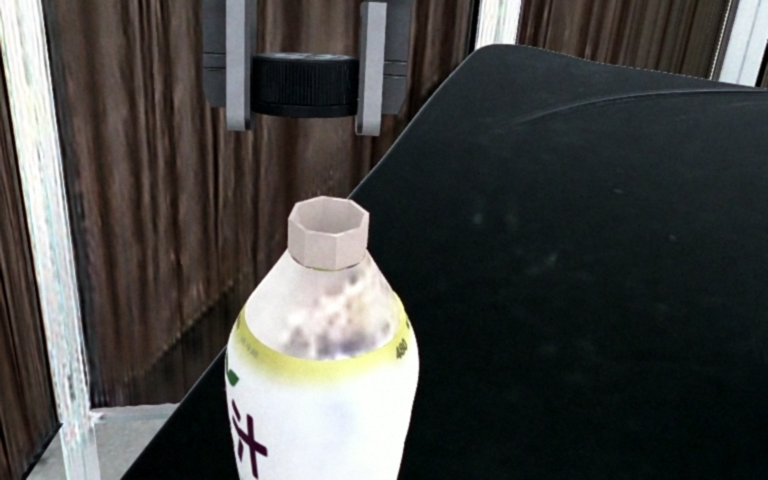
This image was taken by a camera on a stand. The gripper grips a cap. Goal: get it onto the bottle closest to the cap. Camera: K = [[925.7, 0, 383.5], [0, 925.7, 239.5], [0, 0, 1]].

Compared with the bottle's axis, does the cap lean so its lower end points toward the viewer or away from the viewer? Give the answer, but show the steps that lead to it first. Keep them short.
If it were straight, the cap would be seen about 67° from end-on
It's seen about 83° from end-on
Its upper end leans 83 - 67 = 16° away from the viewer, so its lower end points toward the viewer
So: toward
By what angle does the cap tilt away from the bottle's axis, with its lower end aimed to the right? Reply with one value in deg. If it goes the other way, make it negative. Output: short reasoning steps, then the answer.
Lower end at (305, 111)
10 mm back along its center line: (305, 77)
If it were straight, that would be at (305, 79)
The difference has a component of 0.3 px to the left
At about 3.43 px/mm, that's 0.3 / 3.43 = 0.1 mm
Its upper end leans asin(0.1 / 10) = 1° that way, so its lower end points to the right
So: 1
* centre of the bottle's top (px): (329, 215)
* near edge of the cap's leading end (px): (304, 118)
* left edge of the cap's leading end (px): (251, 109)
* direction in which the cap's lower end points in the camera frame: [-0.04, 0.97, 0.26]
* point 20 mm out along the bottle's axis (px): (331, 158)
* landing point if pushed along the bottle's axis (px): (303, 214)
